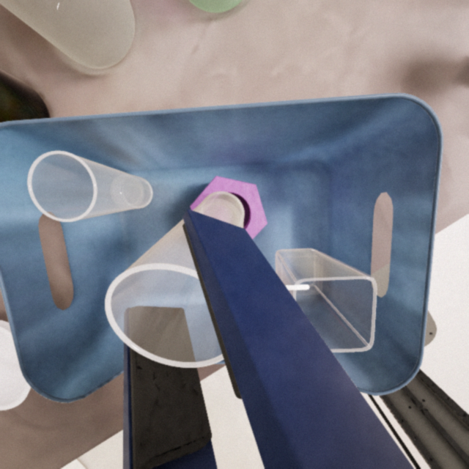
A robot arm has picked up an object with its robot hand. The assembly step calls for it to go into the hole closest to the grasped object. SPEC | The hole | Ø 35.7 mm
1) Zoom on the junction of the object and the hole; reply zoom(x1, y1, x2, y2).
zoom(70, 90, 360, 380)
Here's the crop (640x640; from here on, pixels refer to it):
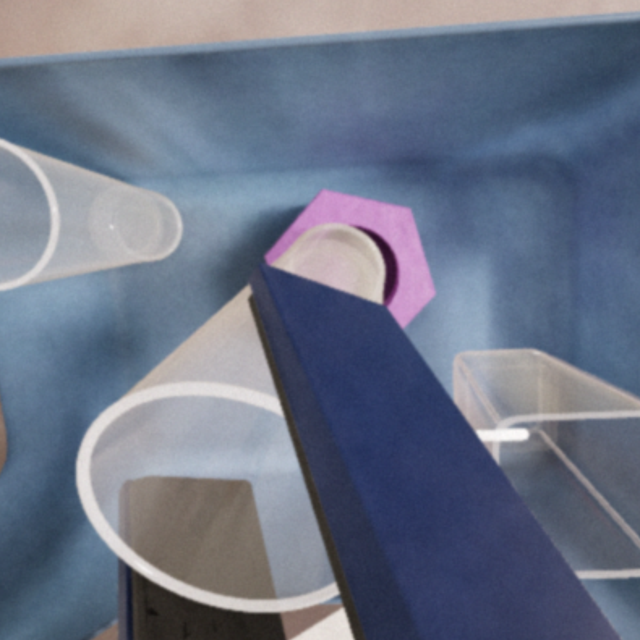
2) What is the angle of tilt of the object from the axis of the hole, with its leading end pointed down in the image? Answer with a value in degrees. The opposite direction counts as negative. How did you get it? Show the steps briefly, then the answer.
Leading end at (336, 270)
50 mm back along its center line: (305, 338)
If it were straight, that would be at (319, 283)
The difference has a component of 56.8 px down in the image
At about 4.01 px/mm, that's 56.8 / 4.01 = 14.2 mm
Its rear end leans asin(14.2 / 50) = 16° that way, so its leading end points up in the image
So: -16
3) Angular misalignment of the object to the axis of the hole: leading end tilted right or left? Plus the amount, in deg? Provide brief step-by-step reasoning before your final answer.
Leading end at (336, 270)
50 mm back along its center line: (305, 338)
If it were straight, that would be at (319, 283)
The difference has a component of 16.0 px left
At about 4.05 px/mm, that's 16.0 / 4.05 = 4.0 mm
Its rear end leans asin(4.0 / 50) = 5° that way, so its leading end points right
So: 5° right
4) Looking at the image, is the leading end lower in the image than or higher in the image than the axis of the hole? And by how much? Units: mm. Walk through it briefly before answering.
Leading end at (336, 270), hole at (349, 275)
Gap along the axis ≈ 6.8 mm
Pushed straight in, it lands at (337, 269)
Its miss has a component of 5.8 px up in the image
Scale that way ≈ 2.77 px/mm
Offset = 5.8 / 2.77 = 2.1 mm
So: 2.1 mm higher
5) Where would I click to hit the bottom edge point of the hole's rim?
(350, 323)
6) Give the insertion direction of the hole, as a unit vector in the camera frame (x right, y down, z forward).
[0.03, -0.16, 0.99]
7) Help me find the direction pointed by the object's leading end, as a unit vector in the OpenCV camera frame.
[0.11, -0.43, 0.89]
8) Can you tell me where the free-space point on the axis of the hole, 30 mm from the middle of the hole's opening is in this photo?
(344, 282)
